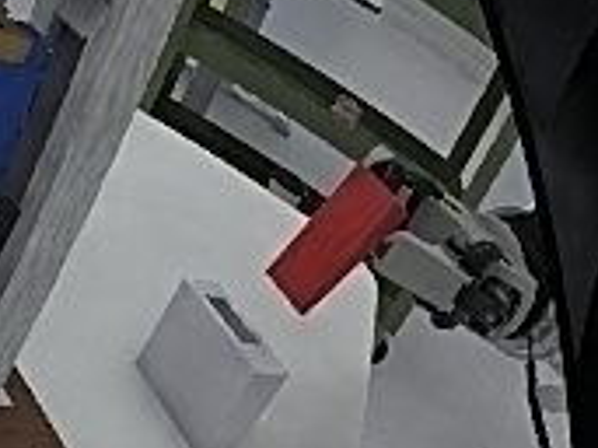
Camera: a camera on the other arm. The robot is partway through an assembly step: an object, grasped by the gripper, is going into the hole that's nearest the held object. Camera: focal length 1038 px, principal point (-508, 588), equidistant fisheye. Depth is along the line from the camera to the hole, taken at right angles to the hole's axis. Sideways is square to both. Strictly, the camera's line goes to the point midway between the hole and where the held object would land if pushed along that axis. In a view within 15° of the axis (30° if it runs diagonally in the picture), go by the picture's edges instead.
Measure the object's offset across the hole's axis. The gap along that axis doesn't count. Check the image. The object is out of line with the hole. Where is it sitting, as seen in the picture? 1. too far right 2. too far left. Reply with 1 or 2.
1
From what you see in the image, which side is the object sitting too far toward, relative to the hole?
The right
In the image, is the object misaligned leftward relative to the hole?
No
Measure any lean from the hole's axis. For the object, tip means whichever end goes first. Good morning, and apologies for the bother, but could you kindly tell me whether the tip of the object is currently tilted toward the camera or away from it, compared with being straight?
Toward
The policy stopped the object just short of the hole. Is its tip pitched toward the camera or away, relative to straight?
Its tip is pitched toward the camera.
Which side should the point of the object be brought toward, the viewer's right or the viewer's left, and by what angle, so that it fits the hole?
The viewer's right, 12°
